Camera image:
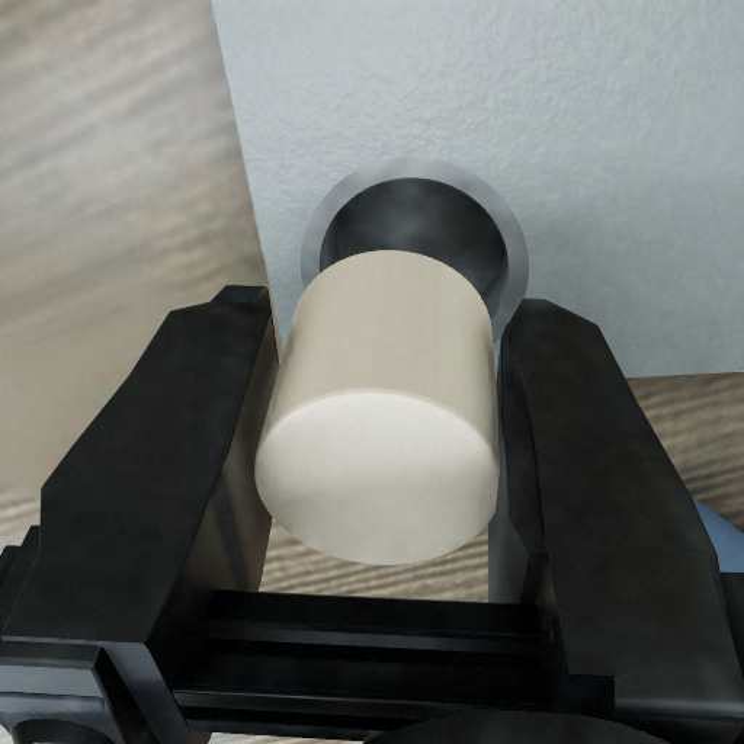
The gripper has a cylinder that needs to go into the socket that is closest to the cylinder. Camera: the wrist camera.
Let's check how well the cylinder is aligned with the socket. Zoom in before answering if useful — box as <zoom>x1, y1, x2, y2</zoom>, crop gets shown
<zoom>180, 190, 620, 630</zoom>
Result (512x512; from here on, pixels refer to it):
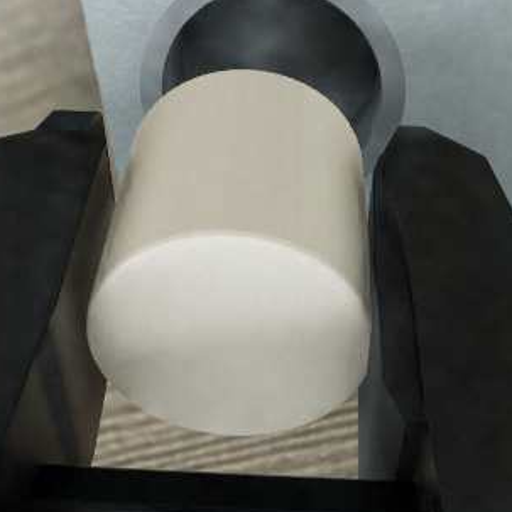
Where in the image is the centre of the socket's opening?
(270, 94)
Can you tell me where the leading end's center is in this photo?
(246, 168)
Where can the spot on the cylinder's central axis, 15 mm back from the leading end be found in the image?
(238, 247)
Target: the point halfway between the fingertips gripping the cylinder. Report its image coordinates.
(242, 197)
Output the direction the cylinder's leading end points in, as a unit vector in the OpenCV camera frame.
[0.08, -0.62, 0.78]
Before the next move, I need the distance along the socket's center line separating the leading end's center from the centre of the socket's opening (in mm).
24.7
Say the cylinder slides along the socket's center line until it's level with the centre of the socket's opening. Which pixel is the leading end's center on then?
(264, 95)
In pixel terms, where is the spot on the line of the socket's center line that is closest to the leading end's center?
(252, 167)
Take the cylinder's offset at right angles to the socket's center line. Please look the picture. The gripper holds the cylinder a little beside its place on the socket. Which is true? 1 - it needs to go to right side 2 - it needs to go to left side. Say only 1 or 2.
1
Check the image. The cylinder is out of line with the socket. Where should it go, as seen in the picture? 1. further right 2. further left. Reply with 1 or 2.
1
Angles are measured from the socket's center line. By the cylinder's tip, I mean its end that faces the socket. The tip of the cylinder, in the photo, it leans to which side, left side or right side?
left
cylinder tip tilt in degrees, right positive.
-5
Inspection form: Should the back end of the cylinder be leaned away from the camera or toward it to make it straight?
The back end should be leaned 9° toward the camera.
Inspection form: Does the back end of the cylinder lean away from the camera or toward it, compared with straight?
The back end leans 9° away from the camera.
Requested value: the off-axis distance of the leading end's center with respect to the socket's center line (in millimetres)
0.8
